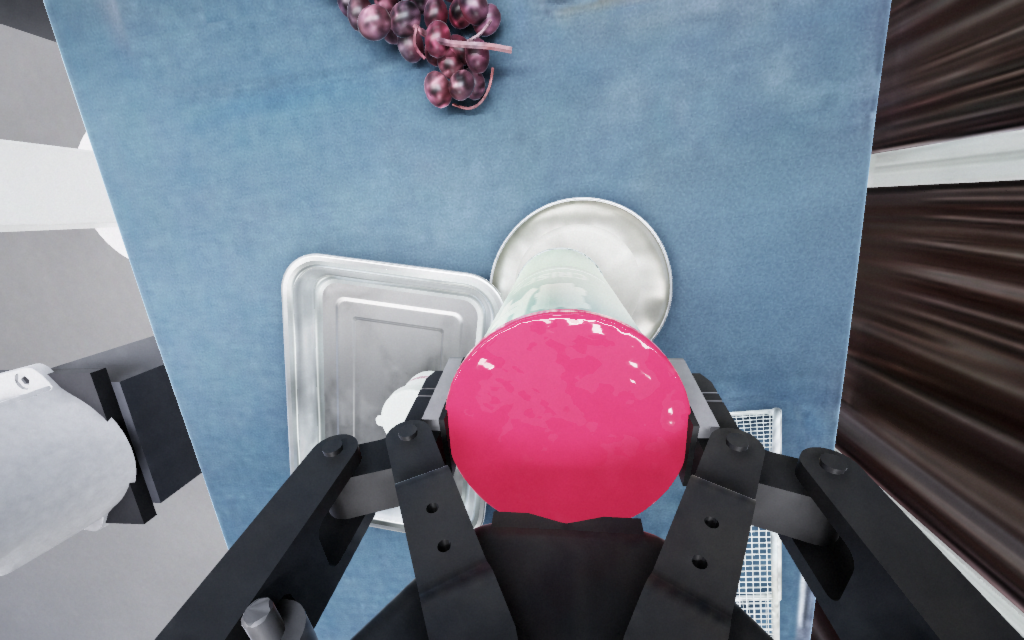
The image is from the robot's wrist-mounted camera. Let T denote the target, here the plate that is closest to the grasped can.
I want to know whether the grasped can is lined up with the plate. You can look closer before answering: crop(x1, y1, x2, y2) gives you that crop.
crop(430, 150, 770, 490)
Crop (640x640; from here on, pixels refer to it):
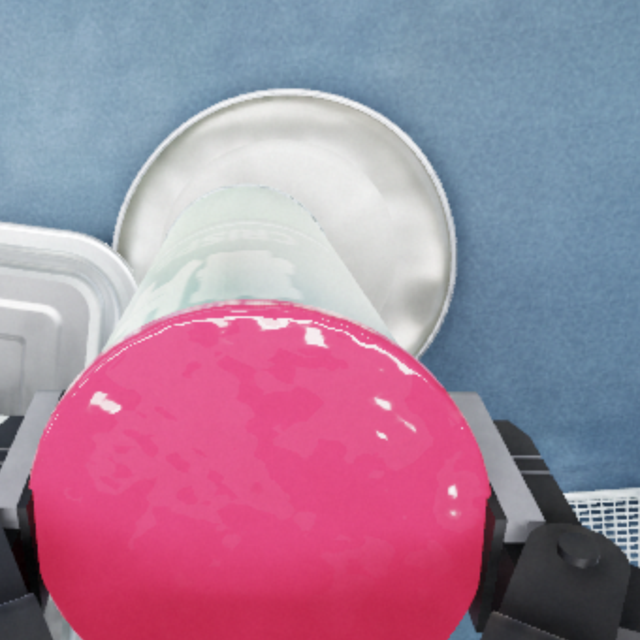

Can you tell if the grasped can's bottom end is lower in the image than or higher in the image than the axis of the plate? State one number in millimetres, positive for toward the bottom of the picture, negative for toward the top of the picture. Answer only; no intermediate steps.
0.7

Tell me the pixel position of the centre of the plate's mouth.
(280, 267)

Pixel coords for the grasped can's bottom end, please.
(244, 269)

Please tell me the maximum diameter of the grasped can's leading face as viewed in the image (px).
172 px

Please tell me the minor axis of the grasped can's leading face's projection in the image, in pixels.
167 px

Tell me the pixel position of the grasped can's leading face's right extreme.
(331, 271)

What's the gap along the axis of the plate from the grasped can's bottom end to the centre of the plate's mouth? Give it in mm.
Unclear when looking along the axis: probably 0 to 6 mm. A side view would help.

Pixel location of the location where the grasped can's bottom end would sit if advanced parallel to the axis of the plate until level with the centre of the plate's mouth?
(244, 268)

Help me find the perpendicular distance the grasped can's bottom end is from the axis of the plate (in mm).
14.4 mm
